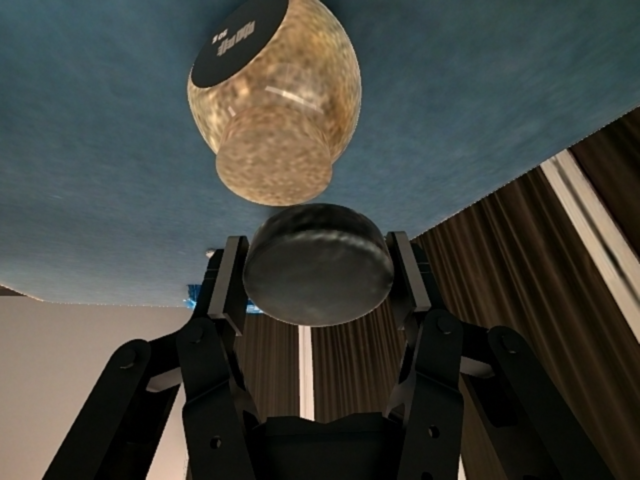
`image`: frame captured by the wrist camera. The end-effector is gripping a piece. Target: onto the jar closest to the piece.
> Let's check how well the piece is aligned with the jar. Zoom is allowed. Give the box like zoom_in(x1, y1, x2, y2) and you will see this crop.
zoom_in(160, 10, 510, 360)
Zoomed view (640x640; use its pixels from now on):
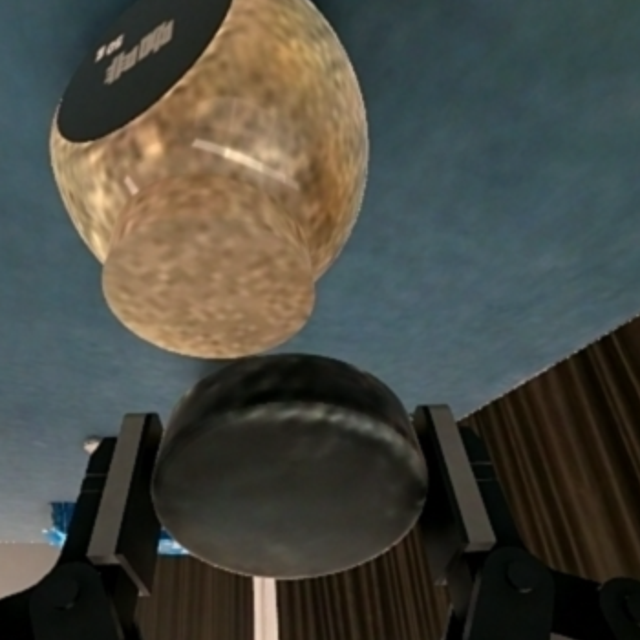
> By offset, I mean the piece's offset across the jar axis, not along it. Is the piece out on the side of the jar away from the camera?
Yes
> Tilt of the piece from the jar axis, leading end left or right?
right
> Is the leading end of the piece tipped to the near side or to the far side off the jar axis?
far side
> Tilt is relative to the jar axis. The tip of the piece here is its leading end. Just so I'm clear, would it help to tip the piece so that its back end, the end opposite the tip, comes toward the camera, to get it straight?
No
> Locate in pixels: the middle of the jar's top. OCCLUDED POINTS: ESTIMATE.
(212, 301)
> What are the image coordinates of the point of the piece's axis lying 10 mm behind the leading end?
(290, 487)
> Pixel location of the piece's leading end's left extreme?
(163, 456)
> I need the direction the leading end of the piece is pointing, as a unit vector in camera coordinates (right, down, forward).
[-0.04, -0.65, 0.76]
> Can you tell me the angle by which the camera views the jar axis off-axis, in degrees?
50
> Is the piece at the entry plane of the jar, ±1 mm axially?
no
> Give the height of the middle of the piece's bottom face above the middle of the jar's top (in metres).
0.038
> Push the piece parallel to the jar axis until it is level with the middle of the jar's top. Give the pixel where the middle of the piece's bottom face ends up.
(282, 337)
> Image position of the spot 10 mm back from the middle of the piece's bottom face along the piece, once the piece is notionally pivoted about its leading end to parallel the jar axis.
(290, 495)
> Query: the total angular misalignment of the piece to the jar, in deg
24
